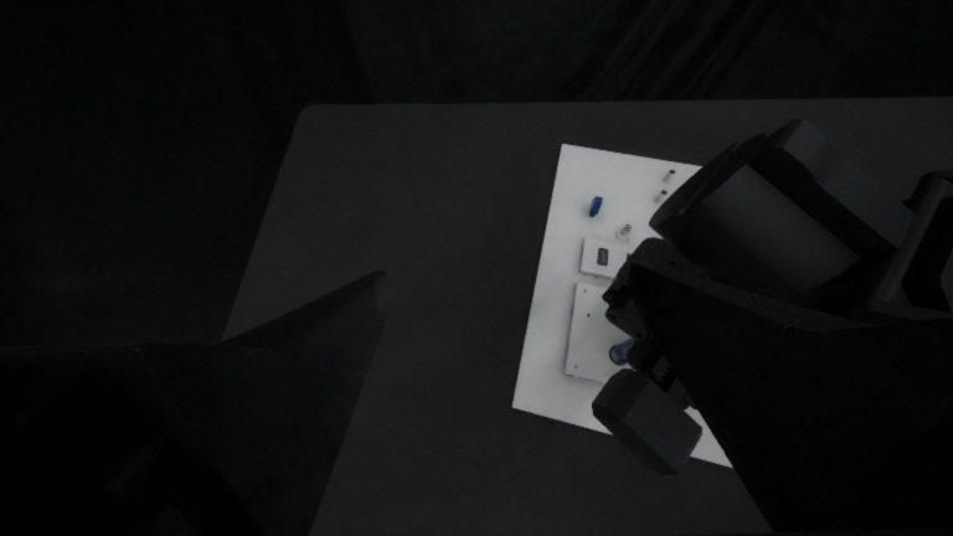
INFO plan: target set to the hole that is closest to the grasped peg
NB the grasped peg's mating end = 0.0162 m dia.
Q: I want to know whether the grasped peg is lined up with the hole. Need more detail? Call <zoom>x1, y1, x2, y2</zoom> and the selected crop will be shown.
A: <zoom>550, 290, 680, 420</zoom>
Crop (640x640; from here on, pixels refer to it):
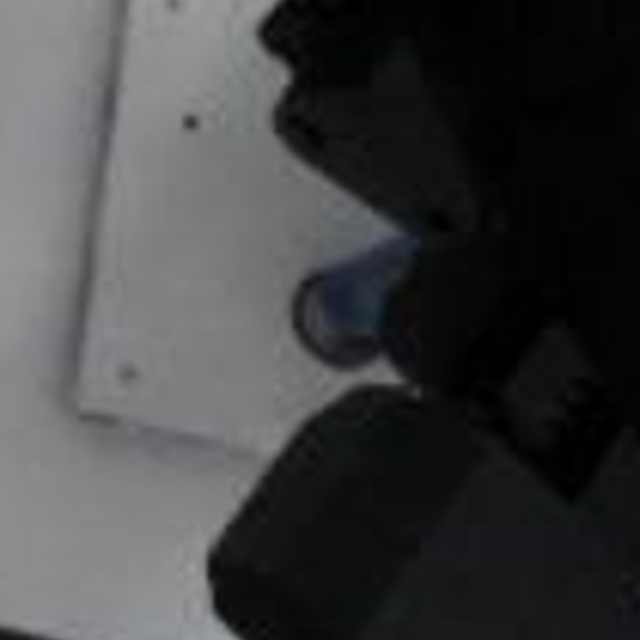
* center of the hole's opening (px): x=340, y=319
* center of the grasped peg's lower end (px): x=354, y=297
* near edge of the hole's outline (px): x=306, y=331
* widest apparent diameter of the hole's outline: 84 px
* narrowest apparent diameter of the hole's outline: 70 px
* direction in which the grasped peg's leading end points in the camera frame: [0.04, 0.41, 0.91]
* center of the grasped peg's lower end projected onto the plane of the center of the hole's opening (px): x=344, y=301
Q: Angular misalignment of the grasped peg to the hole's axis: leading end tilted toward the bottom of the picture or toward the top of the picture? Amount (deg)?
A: Hard to tell from this view: probably between 37° up and 11° down. I'd look again from closer, or from another side.
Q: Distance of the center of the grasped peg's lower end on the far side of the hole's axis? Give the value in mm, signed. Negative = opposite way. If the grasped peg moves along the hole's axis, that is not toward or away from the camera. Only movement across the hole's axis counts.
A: 2.8
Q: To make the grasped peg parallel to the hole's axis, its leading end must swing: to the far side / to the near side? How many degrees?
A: Can't tell exactly from this view: probably between 13° to the near side and 35° to the far side. I'd look again from closer, or from another side.
